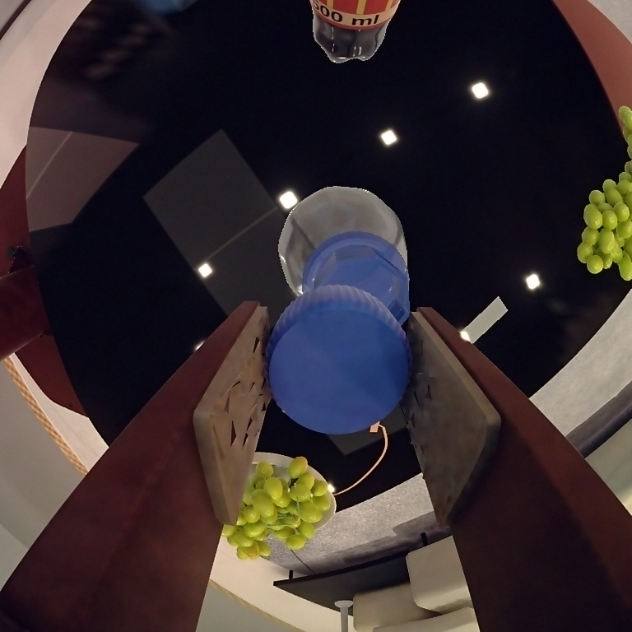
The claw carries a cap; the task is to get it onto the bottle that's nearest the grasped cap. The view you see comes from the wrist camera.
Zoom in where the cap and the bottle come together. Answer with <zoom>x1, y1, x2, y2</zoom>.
<zoom>180, 120, 460, 400</zoom>
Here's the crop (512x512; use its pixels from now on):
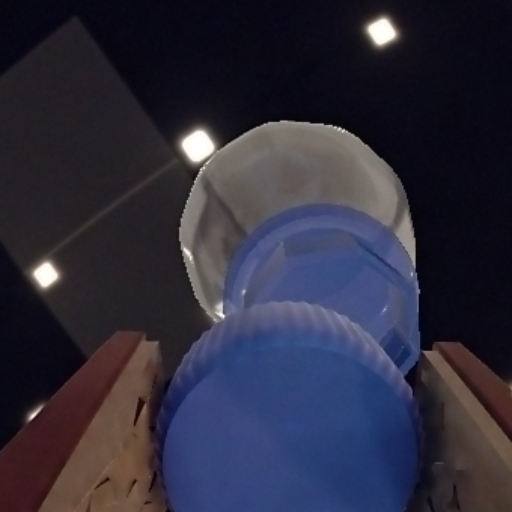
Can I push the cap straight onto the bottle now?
No. Tilt the cap's tail end 6° away from the camera, pivoting on its leading end. Move the cap 8.5 mm right and 7.4 mm toward the camera. Then slide it straight on.
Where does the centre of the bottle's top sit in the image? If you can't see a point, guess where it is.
[334, 336]
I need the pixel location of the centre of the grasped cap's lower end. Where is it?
[285, 416]
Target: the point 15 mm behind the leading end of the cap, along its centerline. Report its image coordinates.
[291, 467]
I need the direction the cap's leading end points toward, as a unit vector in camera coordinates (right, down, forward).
[0.02, -0.27, 0.96]
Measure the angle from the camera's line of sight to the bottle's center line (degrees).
20°
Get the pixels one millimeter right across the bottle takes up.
7.4
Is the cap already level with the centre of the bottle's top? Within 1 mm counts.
No
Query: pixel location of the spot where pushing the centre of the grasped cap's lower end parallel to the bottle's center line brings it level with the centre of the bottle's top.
[283, 397]
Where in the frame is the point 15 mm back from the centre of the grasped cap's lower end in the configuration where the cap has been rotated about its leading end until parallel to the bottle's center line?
[290, 479]
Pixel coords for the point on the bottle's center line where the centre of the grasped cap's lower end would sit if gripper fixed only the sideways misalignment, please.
[339, 350]
